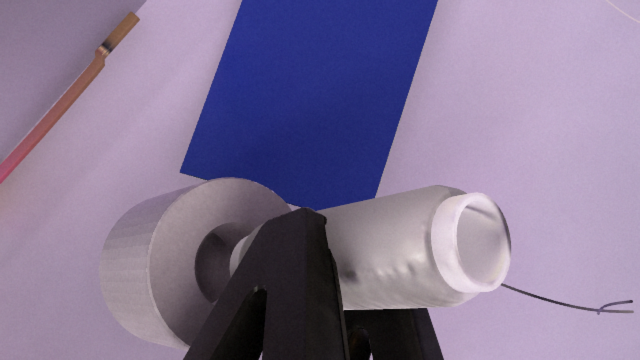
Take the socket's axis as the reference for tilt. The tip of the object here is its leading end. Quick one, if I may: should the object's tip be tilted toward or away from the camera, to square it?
Away
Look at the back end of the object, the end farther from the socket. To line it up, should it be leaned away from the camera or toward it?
Toward it
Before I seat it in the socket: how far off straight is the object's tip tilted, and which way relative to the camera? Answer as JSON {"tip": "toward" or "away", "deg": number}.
{"tip": "toward", "deg": 6}
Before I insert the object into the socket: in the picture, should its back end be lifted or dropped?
Dropped
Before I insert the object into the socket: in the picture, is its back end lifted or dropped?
Lifted
